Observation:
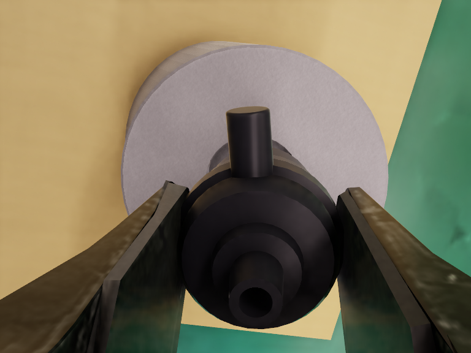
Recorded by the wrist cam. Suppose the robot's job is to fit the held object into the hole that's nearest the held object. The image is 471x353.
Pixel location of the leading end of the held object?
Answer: (260, 199)
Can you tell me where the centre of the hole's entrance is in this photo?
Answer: (252, 182)
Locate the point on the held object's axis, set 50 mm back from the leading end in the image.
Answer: (255, 301)
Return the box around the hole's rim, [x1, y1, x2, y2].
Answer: [205, 135, 300, 227]
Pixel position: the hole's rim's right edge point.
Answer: (300, 183)
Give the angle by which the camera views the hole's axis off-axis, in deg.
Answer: 14 degrees
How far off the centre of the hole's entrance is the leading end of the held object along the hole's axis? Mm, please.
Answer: Unclear when looking along the axis: about 26 to 43 mm. A look from the side would settle it.
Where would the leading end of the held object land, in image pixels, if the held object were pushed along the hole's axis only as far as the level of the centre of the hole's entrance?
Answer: (261, 171)
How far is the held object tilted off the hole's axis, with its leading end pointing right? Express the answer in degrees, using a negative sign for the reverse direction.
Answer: 0
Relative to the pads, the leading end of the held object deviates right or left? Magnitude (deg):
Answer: 0 degrees
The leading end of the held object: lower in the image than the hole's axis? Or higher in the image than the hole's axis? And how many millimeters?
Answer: Higher, 3.6 mm
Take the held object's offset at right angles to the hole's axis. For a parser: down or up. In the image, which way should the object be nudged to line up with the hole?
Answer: down
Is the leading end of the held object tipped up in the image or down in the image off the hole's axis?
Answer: Up
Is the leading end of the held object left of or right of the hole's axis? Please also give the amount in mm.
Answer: Right, 2.6 mm
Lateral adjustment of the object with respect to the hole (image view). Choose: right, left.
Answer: Left
